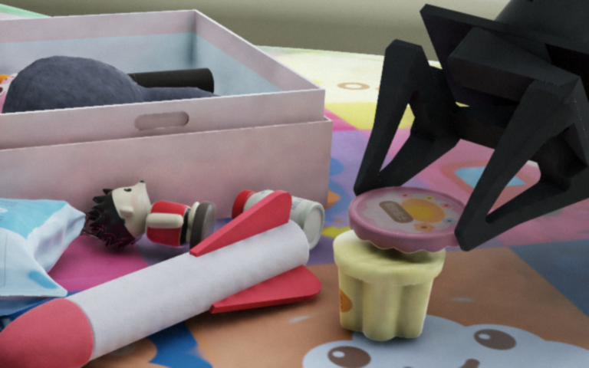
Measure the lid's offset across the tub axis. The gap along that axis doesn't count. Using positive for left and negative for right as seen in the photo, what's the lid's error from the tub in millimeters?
-8.4 mm
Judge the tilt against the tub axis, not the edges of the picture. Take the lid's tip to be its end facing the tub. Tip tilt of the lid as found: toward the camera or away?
As found, the tip is tilted 3.4° away from the camera.
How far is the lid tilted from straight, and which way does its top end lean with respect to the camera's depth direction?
3.4 degrees, top end toward the camera
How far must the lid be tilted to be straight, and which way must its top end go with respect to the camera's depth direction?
3.4 degrees, top end away from the camera
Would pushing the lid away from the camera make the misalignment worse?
Yes
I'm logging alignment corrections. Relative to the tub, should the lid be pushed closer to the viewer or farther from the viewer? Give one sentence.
It should be pushed closer to the viewer.
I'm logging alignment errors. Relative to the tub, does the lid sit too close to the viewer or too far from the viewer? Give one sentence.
It sits too far from the viewer.
